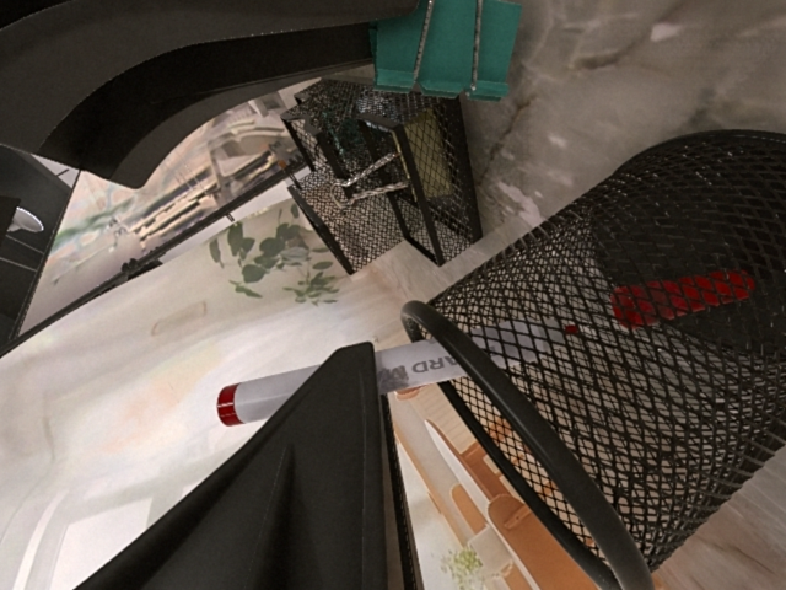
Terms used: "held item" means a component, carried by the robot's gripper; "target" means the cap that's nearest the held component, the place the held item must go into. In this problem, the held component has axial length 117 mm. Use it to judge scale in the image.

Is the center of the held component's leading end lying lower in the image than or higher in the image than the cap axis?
Lower
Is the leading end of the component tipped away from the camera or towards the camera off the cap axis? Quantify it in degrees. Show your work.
If it were straight, the component would be seen about 71° from end-on
It's seen about 63° from end-on
Its tail end leans 71 - 63 = 8° towards the camera, so its leading end points away from the camera
Final answer: Away, 8 degrees
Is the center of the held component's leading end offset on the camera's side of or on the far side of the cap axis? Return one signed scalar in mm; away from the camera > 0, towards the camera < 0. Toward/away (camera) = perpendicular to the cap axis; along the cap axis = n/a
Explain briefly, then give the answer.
Leading end at (579, 327), cap at (622, 309)
Gap along the axis ≈ 15.8 mm
Pushed straight in, it lands at (633, 316)
Its miss has a component of 7.4 px towards the camera
Scale that way ≈ 1.68 px/mm
Offset = 7.4 / 1.68 = 4.4 mm
Final answer: -4.4
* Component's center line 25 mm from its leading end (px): (502, 344)
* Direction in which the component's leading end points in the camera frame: [0.97, -0.23, -0.03]
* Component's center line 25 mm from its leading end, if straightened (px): (500, 344)
